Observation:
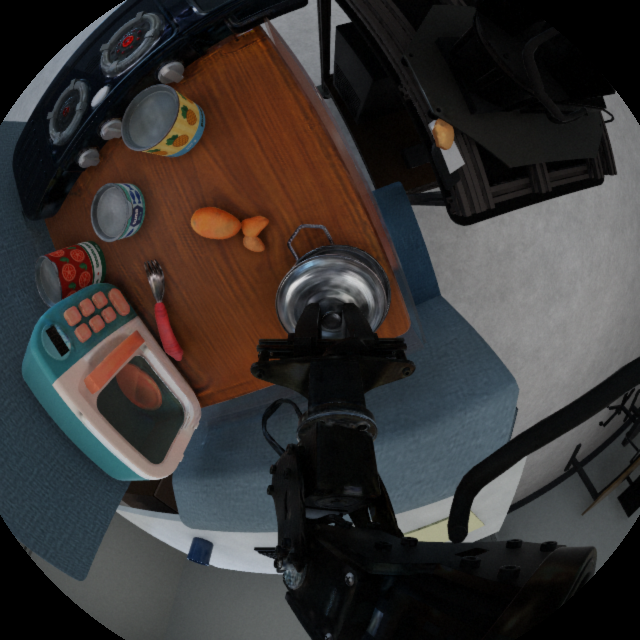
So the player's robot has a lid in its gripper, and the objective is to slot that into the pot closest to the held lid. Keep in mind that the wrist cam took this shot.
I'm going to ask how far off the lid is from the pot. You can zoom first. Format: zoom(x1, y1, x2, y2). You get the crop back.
zoom(200, 190, 430, 420)
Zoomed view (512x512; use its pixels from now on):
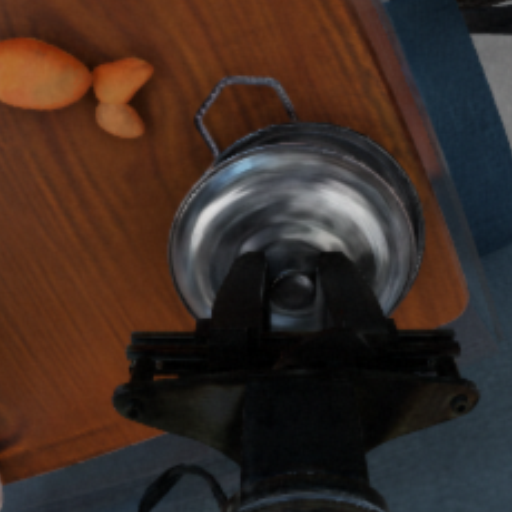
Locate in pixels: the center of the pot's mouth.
[305, 243]
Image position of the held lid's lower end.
[293, 259]
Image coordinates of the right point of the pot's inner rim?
[422, 234]
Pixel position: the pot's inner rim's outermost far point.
[312, 345]
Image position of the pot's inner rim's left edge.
[188, 252]
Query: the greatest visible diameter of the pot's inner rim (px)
233 px
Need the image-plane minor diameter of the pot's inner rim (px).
218 px
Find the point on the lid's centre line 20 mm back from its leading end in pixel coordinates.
[294, 287]
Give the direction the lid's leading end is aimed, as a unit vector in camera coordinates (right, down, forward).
[0.03, -0.55, 0.84]
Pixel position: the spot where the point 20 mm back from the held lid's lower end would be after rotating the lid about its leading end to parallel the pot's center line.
[294, 280]
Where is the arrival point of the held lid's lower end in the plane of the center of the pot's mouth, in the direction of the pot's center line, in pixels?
[293, 246]
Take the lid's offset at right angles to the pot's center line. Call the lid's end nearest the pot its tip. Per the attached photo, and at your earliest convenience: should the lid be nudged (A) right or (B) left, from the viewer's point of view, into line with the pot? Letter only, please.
A
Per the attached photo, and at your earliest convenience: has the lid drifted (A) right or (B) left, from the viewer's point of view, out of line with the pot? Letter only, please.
B
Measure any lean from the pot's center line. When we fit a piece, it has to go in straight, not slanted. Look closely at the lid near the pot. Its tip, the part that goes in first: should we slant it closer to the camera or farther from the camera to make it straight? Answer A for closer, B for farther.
B
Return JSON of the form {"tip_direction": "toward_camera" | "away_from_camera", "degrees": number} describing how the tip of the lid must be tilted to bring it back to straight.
{"tip_direction": "away_from_camera", "degrees": 8.4}
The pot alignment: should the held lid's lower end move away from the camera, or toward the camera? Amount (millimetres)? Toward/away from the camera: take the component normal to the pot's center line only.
Toward, 0.8 mm
